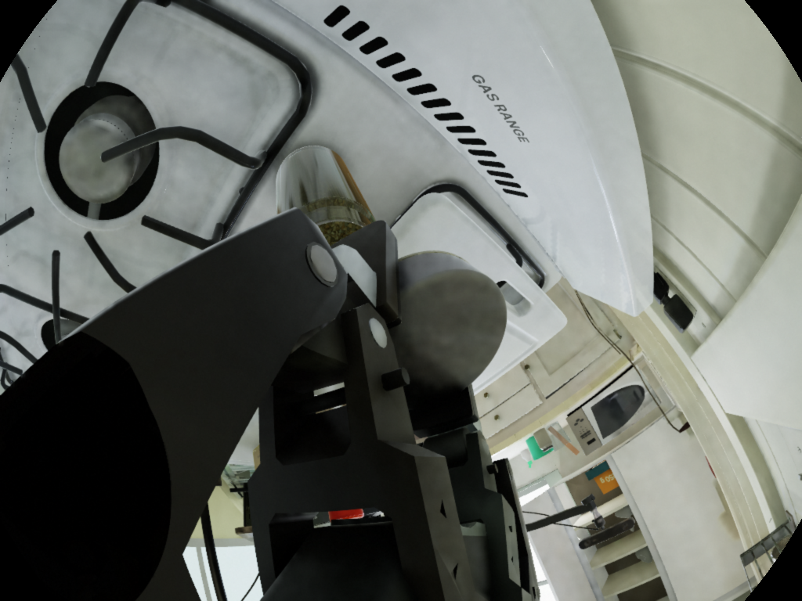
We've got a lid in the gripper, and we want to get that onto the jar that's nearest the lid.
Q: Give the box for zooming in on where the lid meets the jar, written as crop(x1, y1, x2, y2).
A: crop(160, 70, 540, 450)
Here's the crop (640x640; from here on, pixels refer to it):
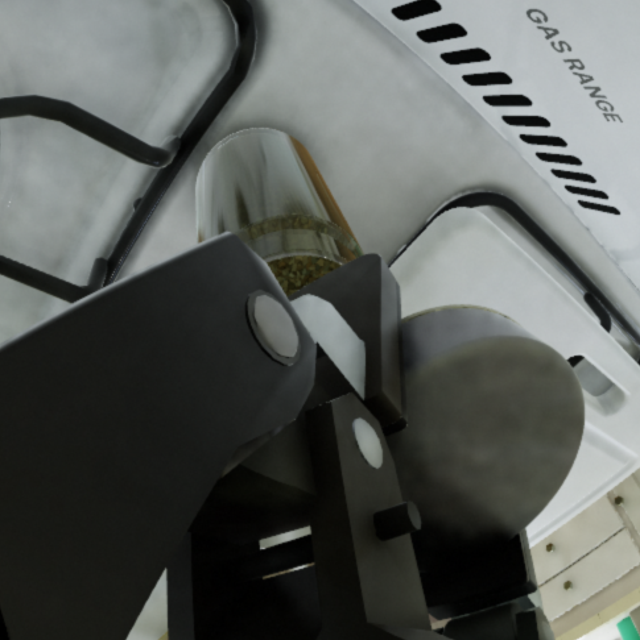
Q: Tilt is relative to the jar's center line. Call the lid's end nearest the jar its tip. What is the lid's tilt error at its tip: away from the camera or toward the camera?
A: The tip is off by 15° away from the camera.
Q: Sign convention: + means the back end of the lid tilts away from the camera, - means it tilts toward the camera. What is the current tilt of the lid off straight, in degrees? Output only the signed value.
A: -15
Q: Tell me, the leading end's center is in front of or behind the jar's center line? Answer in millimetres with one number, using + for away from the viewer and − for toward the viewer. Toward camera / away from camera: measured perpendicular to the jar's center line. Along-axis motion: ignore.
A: -4.4
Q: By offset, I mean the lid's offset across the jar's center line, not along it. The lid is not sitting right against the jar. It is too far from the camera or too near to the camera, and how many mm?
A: Too near to the camera, by 4.4 mm.
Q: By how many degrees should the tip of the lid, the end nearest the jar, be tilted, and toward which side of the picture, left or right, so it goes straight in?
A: 8° to the right
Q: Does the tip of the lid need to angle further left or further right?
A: Further right
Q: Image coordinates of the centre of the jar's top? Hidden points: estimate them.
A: (294, 323)
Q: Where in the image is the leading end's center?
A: (437, 427)
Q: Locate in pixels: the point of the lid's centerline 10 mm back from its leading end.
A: (464, 459)
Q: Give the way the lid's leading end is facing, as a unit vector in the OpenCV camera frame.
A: [-0.40, -0.46, 0.79]
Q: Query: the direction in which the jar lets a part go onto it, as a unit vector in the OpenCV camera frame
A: [-0.33, -0.70, 0.64]
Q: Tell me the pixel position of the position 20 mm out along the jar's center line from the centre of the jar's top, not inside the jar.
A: (311, 380)
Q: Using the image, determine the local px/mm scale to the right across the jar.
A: 4.2
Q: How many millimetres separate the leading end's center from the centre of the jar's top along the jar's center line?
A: 45.9 mm
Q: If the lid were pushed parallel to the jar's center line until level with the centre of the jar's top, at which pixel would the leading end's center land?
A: (364, 280)
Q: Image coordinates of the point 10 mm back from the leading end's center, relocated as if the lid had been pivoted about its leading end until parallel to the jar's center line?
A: (459, 472)
